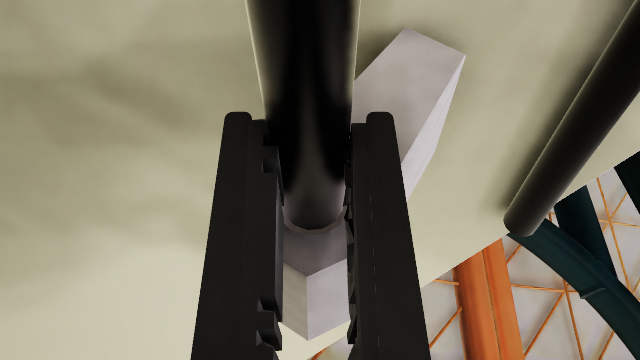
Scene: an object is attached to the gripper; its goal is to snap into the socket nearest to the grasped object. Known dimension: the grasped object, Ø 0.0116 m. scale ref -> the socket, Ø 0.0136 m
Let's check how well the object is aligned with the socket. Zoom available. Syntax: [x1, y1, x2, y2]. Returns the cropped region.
[170, 30, 460, 320]
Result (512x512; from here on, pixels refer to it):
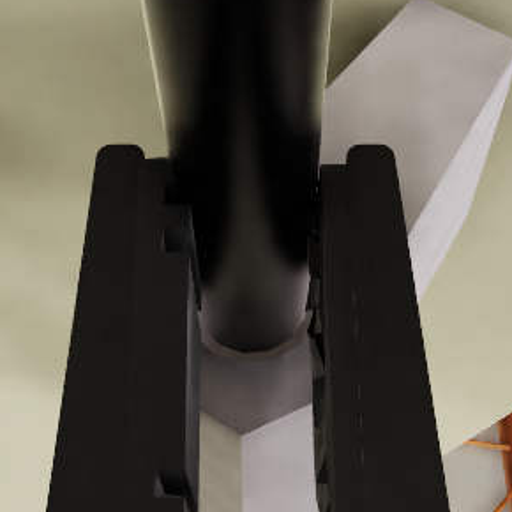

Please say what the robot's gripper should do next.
Tilt the object's rear end 6.1 deg away from the viewer, pivoting on its leading end. Then push it straight in.

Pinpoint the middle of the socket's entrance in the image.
(251, 303)

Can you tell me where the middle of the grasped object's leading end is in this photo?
(251, 299)

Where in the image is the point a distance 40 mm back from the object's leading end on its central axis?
(240, 63)

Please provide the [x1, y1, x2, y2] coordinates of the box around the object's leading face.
[195, 249, 307, 353]

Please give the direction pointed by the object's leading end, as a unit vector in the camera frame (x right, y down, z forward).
[0.01, 0.42, 0.91]

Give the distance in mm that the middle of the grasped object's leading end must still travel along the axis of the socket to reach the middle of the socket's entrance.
0.9 mm

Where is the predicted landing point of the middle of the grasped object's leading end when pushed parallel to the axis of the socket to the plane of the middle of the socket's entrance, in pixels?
(251, 304)

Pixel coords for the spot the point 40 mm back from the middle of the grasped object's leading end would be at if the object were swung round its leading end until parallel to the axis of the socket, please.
(250, 13)
